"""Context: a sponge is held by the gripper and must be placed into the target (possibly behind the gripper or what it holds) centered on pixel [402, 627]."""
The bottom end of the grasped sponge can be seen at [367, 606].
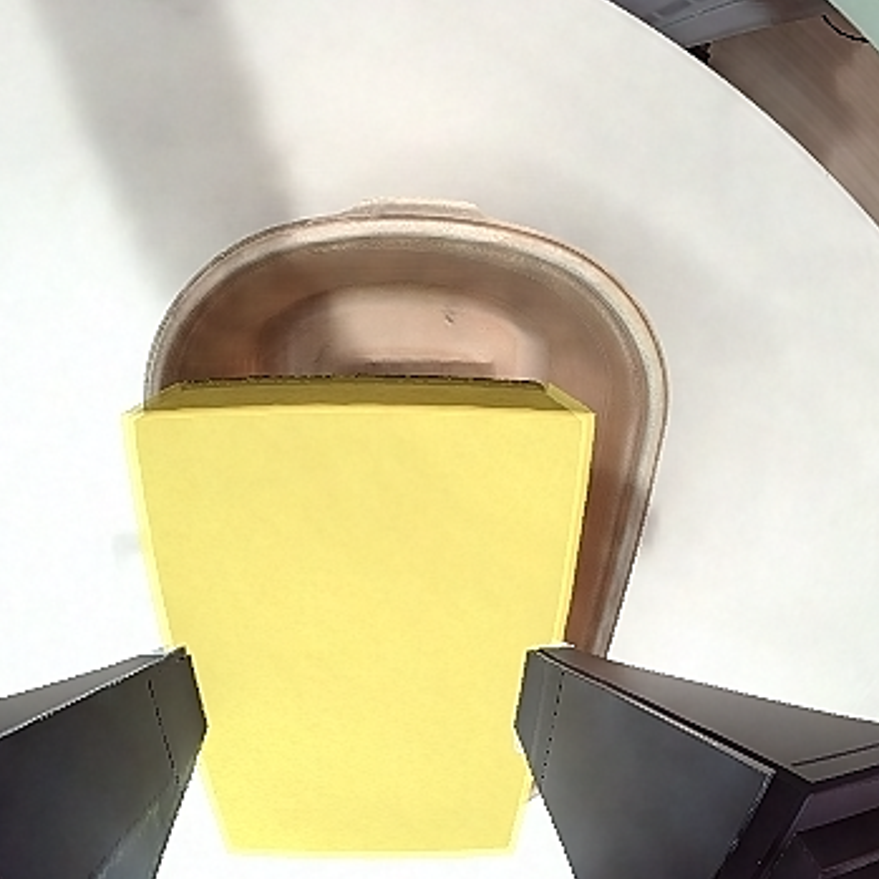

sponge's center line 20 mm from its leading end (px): [365, 660]
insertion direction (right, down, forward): [-0.04, -0.51, 0.86]
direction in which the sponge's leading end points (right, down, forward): [-0.04, -0.45, 0.89]
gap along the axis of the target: 7.6 mm
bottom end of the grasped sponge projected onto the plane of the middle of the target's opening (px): [368, 587]
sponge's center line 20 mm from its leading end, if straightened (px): [365, 665]

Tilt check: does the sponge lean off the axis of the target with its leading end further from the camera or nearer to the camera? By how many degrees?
4 deg further

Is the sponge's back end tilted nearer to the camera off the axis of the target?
yes

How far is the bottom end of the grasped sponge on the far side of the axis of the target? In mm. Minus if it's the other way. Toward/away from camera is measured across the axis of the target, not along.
-11.8
